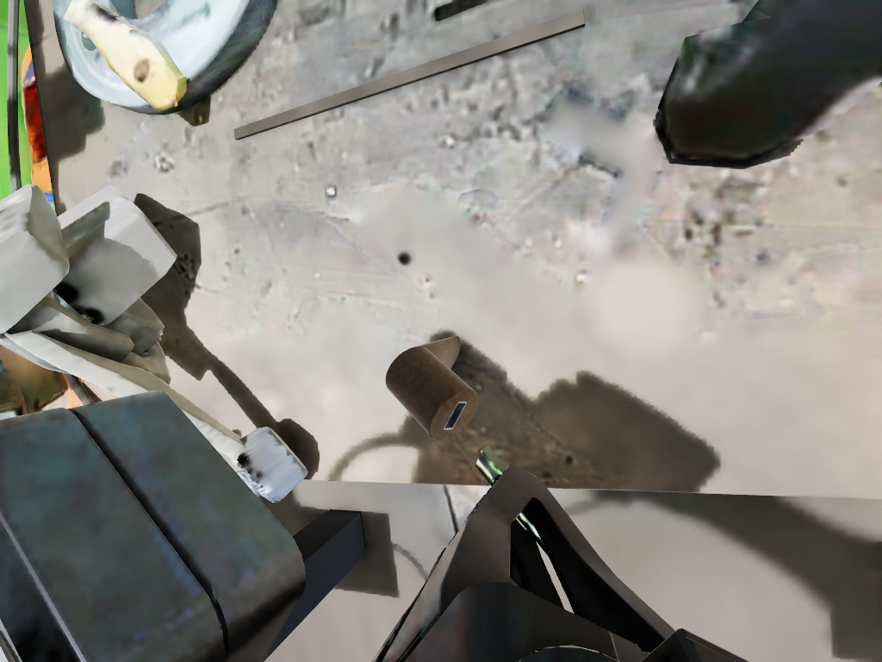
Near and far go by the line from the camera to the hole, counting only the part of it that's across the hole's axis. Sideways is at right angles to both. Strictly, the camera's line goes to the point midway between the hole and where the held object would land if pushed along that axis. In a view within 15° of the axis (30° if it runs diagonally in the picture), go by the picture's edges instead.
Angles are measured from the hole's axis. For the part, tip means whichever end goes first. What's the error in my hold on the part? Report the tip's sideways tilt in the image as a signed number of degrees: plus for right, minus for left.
4°
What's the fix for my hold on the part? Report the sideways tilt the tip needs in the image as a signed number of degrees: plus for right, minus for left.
-4°
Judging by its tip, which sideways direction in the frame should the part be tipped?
Left
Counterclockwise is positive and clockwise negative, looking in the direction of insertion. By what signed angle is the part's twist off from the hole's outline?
+26°
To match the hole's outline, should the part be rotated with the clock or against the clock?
with
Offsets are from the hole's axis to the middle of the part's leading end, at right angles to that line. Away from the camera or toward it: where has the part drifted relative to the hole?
Away from it
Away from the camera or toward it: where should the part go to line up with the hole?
Toward it
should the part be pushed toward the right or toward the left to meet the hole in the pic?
toward the right
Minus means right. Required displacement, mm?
-3.4 mm
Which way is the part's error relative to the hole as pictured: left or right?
Left
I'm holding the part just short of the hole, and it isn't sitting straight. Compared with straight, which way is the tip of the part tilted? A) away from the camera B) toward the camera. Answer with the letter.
B
